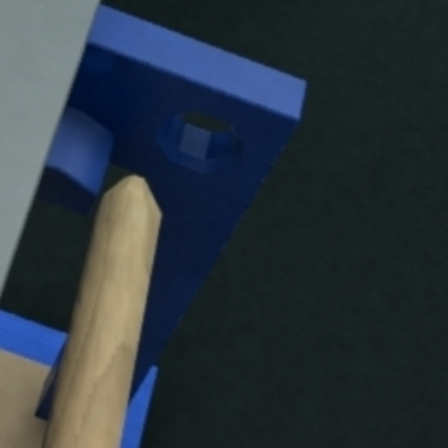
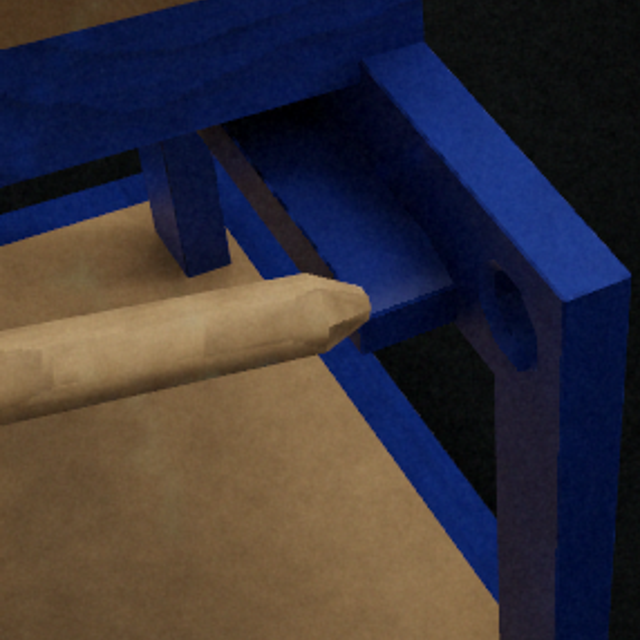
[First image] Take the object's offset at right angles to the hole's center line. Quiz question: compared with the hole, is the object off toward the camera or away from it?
Toward it
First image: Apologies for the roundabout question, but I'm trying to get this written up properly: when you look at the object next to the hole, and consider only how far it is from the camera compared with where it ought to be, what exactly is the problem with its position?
It's too close to the camera
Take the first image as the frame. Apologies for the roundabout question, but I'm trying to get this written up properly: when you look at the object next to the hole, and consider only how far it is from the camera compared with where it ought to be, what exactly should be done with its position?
Move it farther from the camera
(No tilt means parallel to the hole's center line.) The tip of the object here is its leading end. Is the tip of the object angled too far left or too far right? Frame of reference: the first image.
Too far left
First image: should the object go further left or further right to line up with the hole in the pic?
further right
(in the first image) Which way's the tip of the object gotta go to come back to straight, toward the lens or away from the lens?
Toward
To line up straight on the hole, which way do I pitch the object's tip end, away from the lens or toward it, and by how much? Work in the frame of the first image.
Toward the lens, 12°
